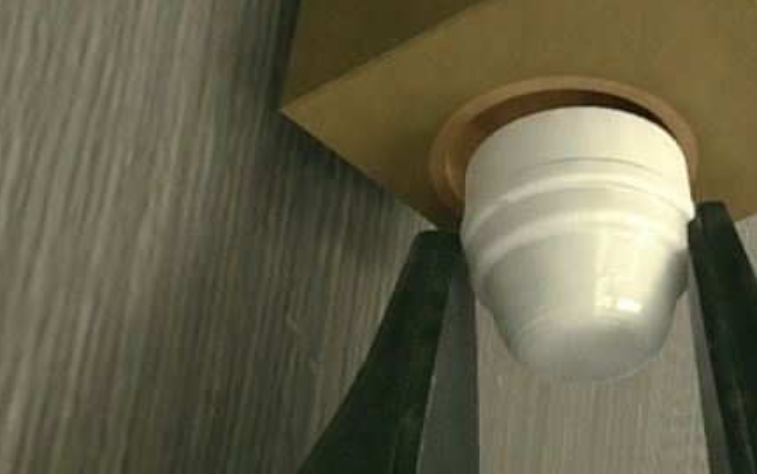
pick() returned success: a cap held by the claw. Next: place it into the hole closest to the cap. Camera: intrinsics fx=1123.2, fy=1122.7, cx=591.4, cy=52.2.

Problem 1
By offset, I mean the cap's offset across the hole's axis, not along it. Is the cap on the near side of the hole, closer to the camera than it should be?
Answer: Yes
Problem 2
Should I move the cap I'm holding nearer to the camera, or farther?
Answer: I should move it farther.
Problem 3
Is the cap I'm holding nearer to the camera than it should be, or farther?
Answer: It's nearer than it should be.
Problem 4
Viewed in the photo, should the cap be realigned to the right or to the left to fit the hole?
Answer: Left
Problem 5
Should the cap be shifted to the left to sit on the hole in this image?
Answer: Yes
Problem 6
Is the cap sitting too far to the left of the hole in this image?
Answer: No
